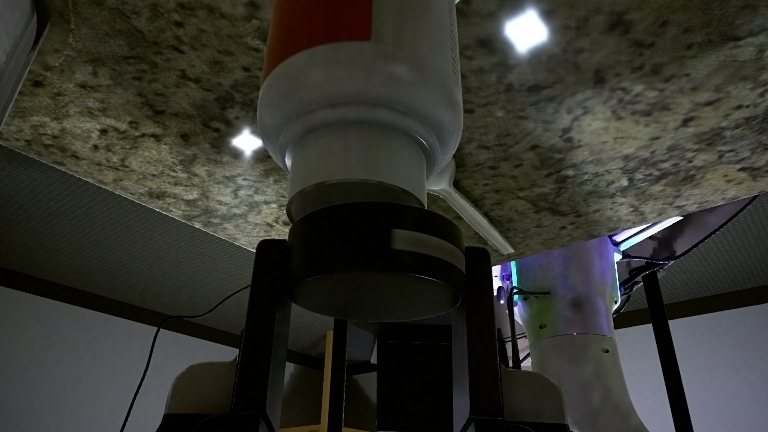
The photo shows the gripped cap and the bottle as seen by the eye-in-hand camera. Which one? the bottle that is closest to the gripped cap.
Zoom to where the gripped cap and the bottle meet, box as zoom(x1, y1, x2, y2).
zoom(170, 112, 490, 432)
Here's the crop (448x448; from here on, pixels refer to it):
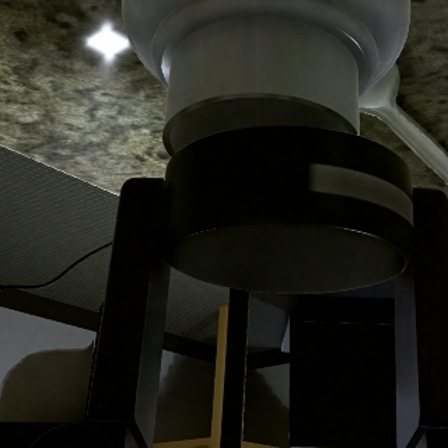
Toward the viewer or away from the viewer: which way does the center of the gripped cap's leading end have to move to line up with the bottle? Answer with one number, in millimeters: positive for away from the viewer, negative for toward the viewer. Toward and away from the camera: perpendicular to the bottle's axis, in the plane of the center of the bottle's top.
-4.5
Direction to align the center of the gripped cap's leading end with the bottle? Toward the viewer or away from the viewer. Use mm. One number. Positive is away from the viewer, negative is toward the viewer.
-4.5
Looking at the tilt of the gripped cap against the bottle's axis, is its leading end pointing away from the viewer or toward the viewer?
toward
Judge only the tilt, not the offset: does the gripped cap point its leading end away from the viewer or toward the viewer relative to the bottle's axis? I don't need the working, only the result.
toward
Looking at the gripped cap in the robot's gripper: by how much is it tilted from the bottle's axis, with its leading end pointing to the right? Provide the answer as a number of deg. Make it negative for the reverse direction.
0
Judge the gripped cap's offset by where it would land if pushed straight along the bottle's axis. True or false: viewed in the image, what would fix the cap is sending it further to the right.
False
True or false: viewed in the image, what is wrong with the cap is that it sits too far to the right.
True
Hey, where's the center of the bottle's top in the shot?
(261, 146)
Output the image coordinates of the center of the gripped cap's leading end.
(289, 178)
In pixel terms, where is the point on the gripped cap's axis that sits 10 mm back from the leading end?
(287, 236)
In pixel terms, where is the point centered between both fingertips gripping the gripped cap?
(286, 205)
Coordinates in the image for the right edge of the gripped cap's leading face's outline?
(410, 183)
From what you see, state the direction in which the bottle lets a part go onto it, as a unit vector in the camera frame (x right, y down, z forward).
[0.02, -0.88, 0.48]
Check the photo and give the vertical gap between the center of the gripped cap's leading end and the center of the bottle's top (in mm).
3.5
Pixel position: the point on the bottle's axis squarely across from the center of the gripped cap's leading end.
(260, 165)
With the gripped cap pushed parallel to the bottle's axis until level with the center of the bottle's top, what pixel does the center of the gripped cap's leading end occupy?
(289, 160)
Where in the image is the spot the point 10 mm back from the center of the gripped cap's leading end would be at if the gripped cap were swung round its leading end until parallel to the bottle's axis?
(287, 235)
